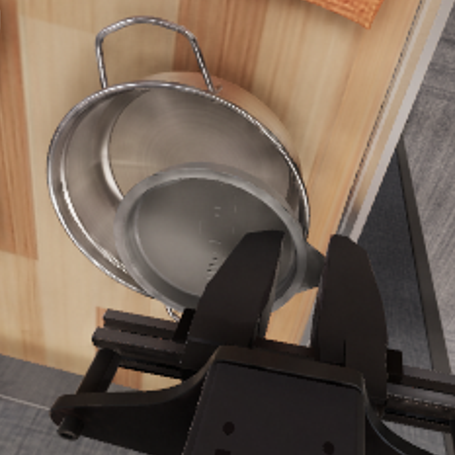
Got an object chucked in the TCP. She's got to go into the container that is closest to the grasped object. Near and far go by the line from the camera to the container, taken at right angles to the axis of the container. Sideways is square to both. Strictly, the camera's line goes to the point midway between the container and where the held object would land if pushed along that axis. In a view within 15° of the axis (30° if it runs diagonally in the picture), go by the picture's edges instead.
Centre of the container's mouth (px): [175, 211]
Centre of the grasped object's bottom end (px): [215, 238]
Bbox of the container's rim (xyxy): [50, 88, 303, 304]
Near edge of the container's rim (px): [223, 104]
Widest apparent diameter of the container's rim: 263 px
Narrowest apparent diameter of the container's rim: 202 px
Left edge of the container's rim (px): [52, 154]
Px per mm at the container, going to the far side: 2.1
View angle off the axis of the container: 39.8°
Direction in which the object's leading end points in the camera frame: [0.14, -0.52, 0.84]
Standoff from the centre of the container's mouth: 11 mm
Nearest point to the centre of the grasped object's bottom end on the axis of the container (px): [165, 229]
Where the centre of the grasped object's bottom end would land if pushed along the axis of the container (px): [222, 219]
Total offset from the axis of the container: 17 mm
